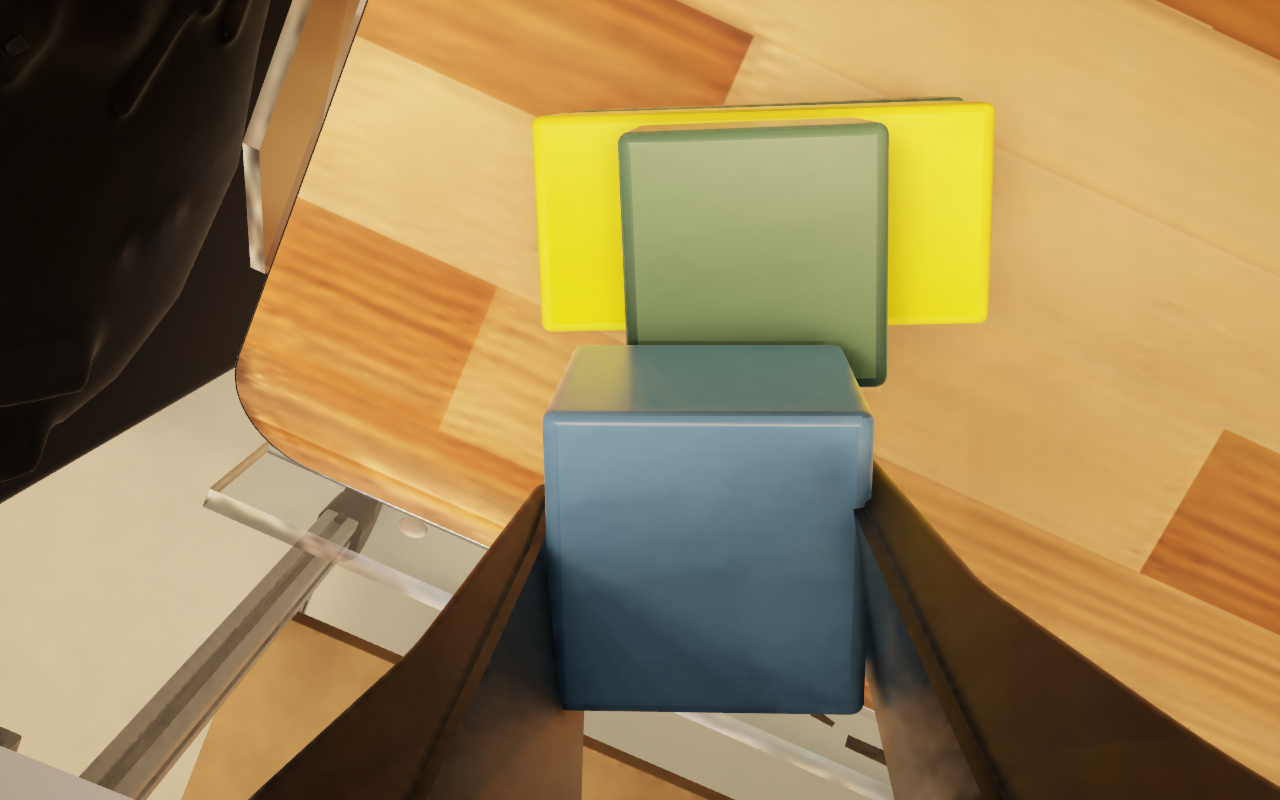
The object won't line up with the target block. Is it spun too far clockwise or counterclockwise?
It's spun 2° too far clockwise.
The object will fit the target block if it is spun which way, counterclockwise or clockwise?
counterclockwise
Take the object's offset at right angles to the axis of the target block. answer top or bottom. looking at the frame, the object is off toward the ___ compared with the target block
bottom
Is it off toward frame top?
No
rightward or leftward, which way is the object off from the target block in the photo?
leftward
